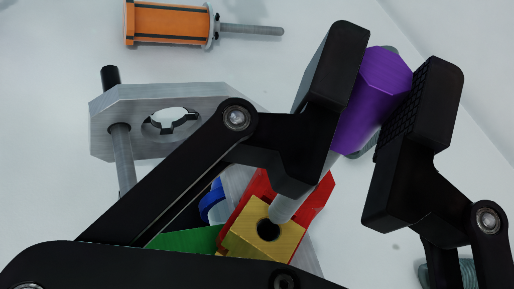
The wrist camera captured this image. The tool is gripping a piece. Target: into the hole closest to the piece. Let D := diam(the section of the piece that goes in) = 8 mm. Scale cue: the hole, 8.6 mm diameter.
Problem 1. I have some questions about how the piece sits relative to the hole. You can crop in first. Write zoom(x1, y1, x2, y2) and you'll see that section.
zoom(220, 180, 320, 280)
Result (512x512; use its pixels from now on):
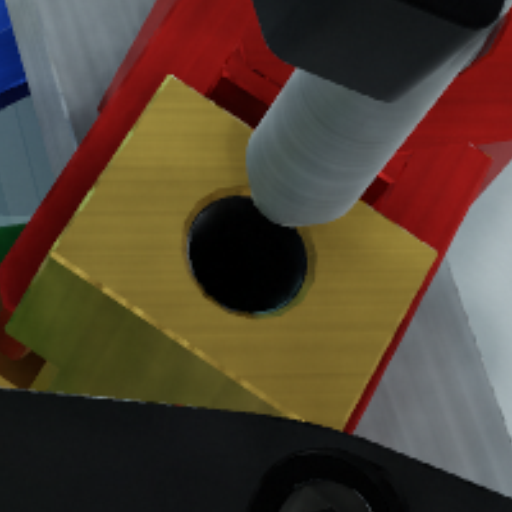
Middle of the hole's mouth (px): [248, 252]
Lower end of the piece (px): [286, 191]
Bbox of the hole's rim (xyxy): [190, 197, 306, 310]
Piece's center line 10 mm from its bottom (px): [333, 127]
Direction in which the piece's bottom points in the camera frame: [-0.27, 0.53, 0.80]
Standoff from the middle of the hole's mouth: 14.8 mm
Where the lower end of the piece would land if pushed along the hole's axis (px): [220, 281]

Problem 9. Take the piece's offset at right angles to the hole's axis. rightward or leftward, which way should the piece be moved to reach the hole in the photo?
rightward

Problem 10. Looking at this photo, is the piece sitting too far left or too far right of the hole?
It's sitting too far left.

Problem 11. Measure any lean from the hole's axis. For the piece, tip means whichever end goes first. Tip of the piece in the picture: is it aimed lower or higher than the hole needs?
higher

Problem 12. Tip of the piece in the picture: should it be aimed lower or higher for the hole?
lower

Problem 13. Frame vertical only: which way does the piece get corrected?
Toward the top
